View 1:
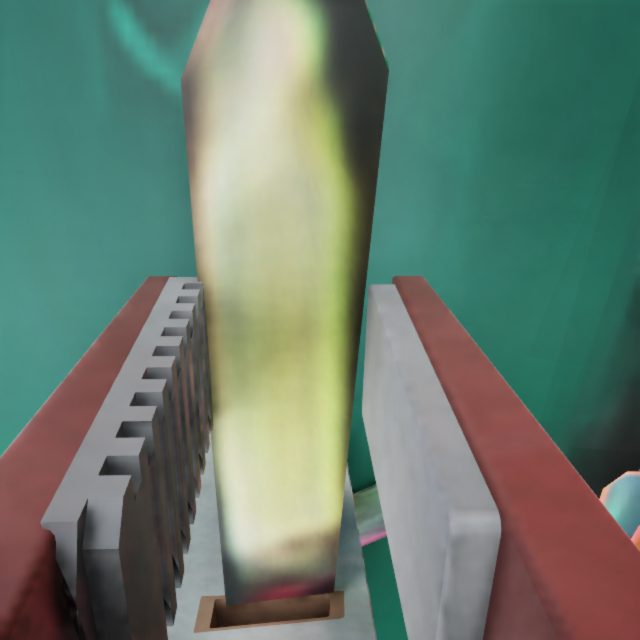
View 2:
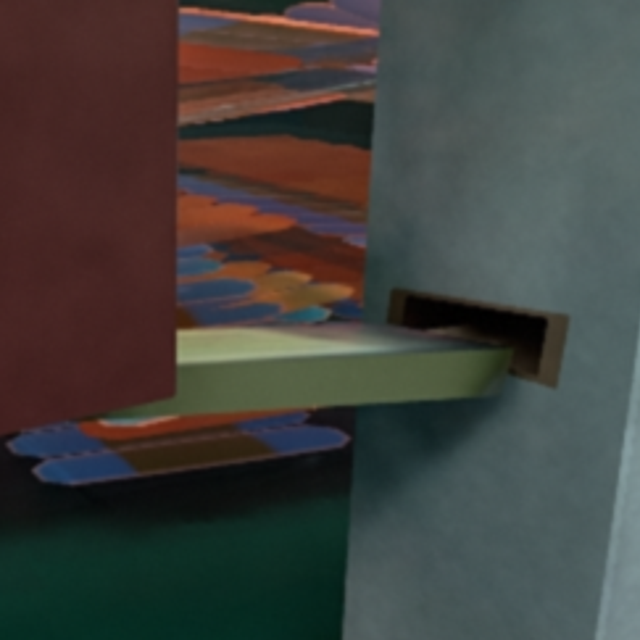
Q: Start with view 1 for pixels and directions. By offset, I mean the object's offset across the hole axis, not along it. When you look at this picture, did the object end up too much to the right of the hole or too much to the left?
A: right
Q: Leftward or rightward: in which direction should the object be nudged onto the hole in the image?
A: Leftward
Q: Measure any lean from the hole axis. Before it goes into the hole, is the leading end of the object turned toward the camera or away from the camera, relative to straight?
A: away
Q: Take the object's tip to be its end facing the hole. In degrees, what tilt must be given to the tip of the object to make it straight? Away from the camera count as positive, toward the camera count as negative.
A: -6°
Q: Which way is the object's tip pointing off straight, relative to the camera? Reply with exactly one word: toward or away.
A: away
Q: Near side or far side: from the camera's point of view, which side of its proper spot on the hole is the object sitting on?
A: Far side
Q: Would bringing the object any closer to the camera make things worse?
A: No
